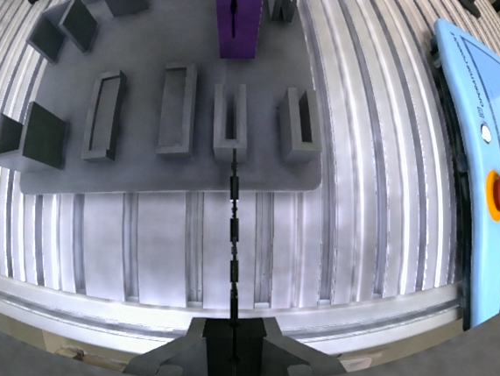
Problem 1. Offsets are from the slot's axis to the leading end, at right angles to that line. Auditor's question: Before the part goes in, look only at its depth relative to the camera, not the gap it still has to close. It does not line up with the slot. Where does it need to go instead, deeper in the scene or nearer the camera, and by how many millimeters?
Deeper in the scene, 2.7 mm
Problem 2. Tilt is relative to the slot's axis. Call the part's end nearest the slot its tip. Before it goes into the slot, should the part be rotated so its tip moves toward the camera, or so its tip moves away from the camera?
It should be rotated so its tip moves away from the camera.
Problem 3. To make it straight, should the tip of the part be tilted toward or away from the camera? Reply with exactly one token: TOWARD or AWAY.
AWAY
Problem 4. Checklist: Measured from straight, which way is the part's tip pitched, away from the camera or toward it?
The tip is pitched 2° toward the camera.
